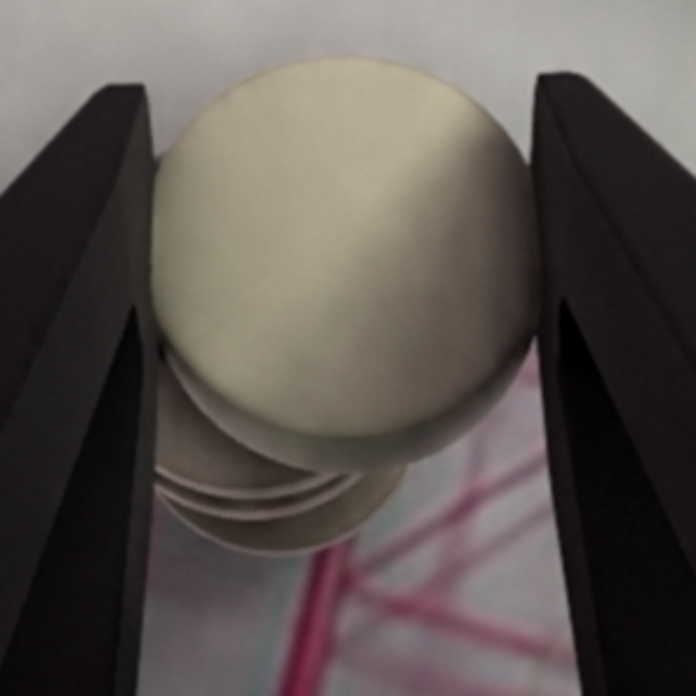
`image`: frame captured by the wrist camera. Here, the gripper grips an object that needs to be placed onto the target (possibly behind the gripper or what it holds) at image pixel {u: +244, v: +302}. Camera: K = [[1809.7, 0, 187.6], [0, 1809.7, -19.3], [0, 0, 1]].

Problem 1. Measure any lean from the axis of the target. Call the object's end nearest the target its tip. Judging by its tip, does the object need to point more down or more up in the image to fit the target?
up

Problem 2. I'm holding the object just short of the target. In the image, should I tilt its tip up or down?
Up

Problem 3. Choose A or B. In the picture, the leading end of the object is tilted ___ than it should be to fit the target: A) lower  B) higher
A

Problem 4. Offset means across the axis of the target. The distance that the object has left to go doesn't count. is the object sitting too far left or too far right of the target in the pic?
too far right

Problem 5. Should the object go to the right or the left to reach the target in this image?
The left
